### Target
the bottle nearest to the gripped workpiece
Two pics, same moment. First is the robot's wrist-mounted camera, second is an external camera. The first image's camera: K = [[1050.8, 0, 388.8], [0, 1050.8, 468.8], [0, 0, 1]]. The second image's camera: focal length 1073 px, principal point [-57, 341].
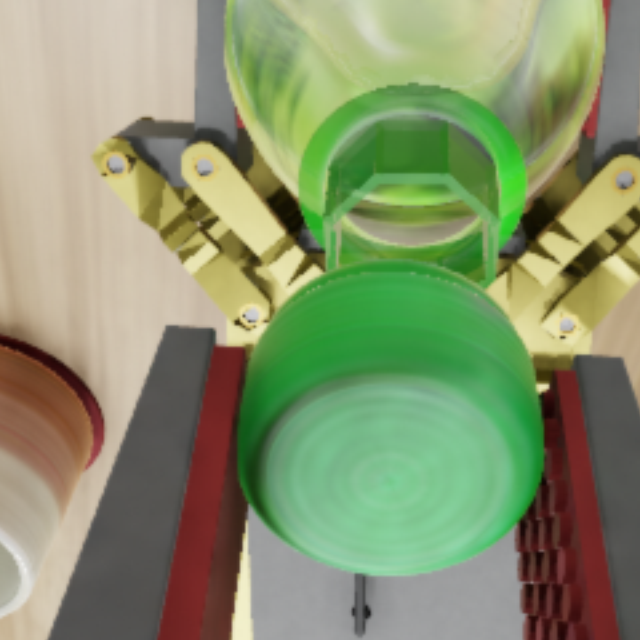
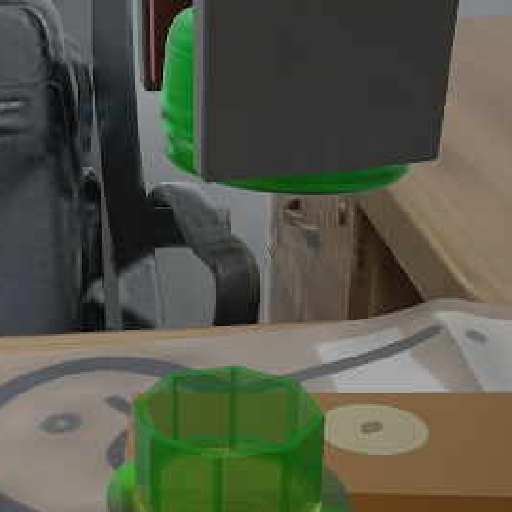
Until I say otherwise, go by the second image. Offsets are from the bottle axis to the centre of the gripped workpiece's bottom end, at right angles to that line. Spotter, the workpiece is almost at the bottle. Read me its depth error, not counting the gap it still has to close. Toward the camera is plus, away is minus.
-4.2 mm
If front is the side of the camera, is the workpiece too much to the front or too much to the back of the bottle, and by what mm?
Too much to the back, 4.2 mm.
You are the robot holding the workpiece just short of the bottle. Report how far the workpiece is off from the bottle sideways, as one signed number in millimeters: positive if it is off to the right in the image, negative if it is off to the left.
+6.2 mm
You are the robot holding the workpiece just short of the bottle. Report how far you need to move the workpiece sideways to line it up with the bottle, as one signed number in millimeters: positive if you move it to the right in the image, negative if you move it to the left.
-6.2 mm
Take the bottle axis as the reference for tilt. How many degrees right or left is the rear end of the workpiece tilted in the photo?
6° right.
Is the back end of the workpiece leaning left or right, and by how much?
Right, 6°
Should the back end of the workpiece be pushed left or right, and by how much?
Left, 6°
